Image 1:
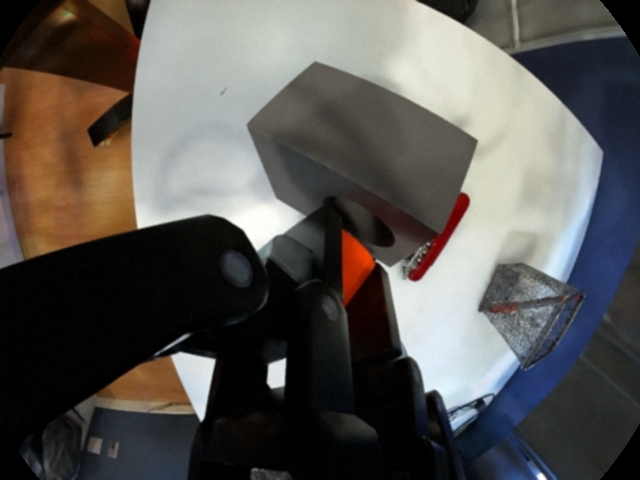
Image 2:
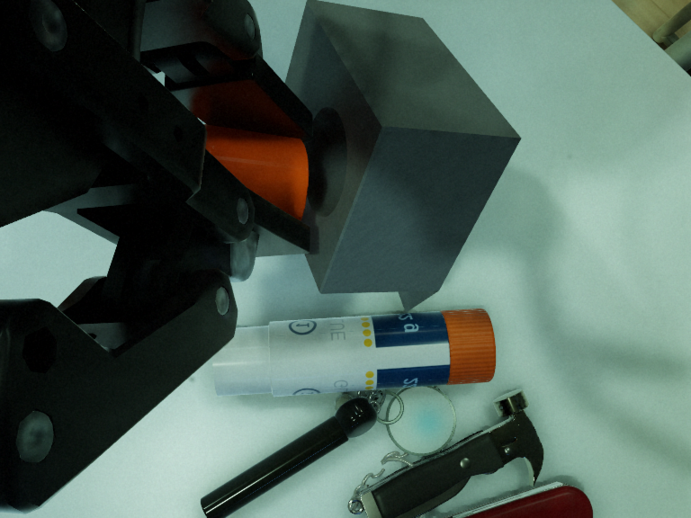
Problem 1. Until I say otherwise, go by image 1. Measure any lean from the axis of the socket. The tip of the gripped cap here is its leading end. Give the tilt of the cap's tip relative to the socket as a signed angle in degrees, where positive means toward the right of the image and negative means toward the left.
+5°
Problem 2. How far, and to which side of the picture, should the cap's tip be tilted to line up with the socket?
5° to the left
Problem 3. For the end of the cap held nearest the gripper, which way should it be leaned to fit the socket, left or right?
right
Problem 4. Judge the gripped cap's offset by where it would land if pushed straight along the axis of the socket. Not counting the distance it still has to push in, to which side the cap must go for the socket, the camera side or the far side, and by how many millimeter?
To the camera side, 9.7 mm.
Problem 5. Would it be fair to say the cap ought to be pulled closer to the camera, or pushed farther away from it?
pulled
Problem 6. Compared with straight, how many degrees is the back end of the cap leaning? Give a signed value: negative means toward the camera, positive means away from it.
-2°
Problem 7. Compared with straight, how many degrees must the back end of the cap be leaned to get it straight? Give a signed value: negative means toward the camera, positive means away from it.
+2°
